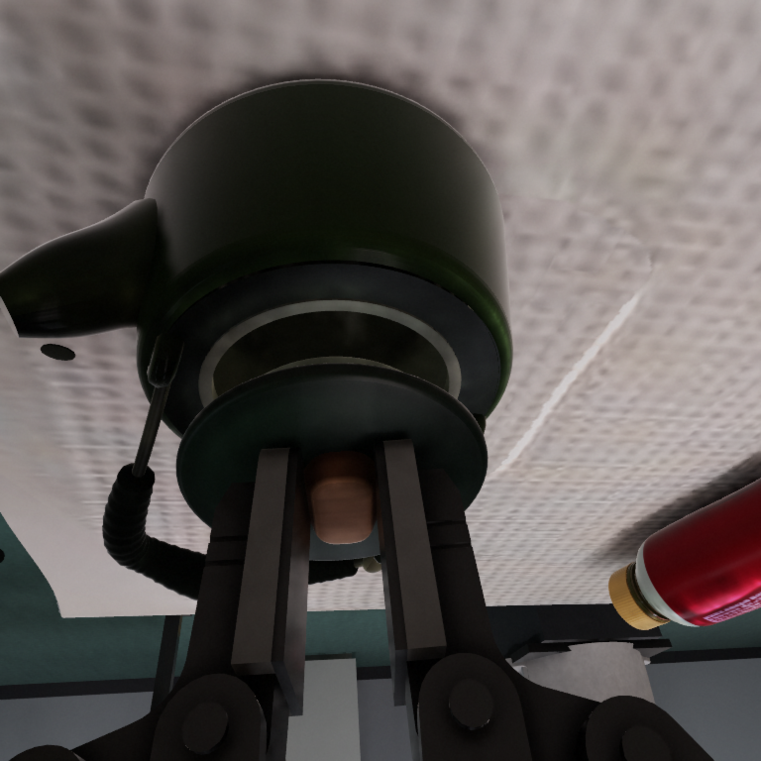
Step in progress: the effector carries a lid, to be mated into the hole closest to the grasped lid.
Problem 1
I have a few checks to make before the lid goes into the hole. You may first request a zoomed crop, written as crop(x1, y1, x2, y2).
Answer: crop(130, 210, 520, 600)
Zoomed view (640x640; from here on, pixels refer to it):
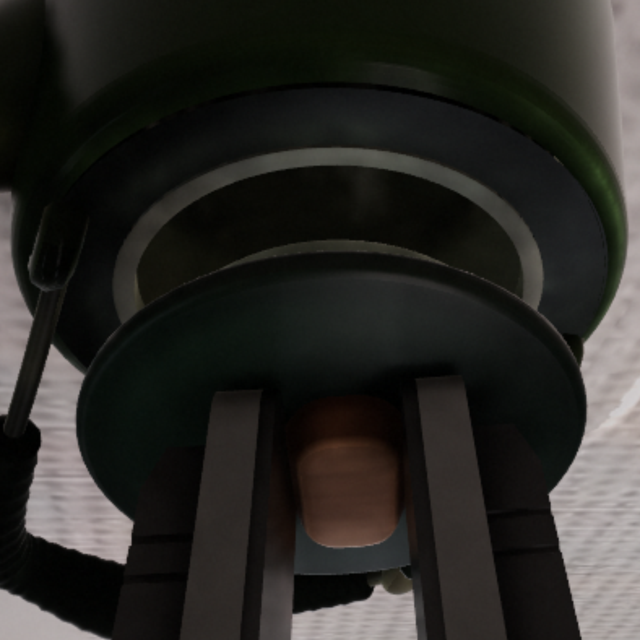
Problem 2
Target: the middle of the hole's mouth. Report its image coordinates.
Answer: [333, 307]
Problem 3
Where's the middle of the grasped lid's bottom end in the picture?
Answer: [336, 369]
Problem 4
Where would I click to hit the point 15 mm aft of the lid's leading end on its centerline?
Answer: [338, 463]
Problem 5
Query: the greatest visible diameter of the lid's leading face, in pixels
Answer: 358
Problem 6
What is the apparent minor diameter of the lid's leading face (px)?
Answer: 236
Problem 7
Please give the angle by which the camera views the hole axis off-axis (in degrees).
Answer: 52
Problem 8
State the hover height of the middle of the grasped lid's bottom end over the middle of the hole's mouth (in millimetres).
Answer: 10.5
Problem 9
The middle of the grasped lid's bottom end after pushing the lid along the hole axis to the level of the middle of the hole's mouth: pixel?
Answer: [334, 306]
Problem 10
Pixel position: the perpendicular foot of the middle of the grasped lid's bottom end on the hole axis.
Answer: [335, 370]
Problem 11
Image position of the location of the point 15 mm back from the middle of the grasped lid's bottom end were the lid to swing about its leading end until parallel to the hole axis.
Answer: [340, 471]
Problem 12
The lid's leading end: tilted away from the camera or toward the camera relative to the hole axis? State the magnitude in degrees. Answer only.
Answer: 7° away
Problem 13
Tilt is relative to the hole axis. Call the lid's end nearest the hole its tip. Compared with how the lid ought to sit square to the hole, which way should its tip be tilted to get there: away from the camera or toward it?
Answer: Toward it
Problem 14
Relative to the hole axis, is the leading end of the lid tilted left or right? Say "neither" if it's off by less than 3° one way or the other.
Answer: neither
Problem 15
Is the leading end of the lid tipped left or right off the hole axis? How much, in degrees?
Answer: 1° right
